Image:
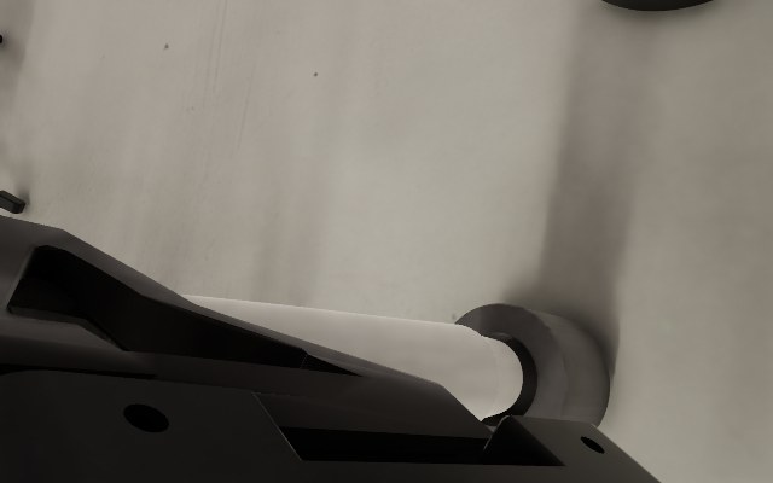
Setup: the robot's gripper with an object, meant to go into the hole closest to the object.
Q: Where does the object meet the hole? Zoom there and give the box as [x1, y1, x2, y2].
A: [410, 250, 640, 480]
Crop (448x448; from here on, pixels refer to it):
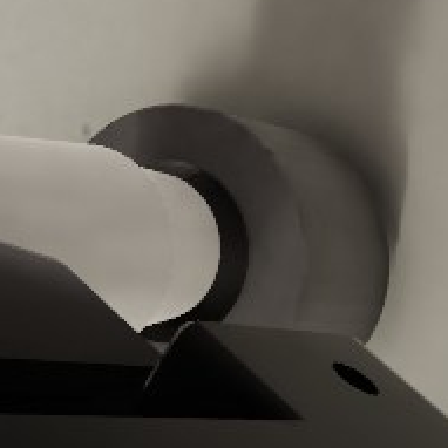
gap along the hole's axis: 13.5 mm
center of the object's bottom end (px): [157, 245]
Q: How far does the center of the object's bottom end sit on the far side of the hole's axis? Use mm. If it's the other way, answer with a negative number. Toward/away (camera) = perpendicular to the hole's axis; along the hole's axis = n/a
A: -5.8
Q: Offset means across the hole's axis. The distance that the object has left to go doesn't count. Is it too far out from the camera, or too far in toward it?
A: Too far in toward the camera, 5.8 mm.
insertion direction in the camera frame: [0.60, 0.19, 0.78]
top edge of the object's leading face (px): [160, 172]
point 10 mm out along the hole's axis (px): [137, 248]
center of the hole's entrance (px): [166, 251]
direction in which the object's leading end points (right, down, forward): [0.60, 0.13, 0.79]
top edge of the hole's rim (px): [172, 160]
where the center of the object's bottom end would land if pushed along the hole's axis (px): [196, 249]
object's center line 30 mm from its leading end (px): [59, 247]
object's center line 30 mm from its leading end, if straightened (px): [59, 235]
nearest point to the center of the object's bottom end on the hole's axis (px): [127, 247]
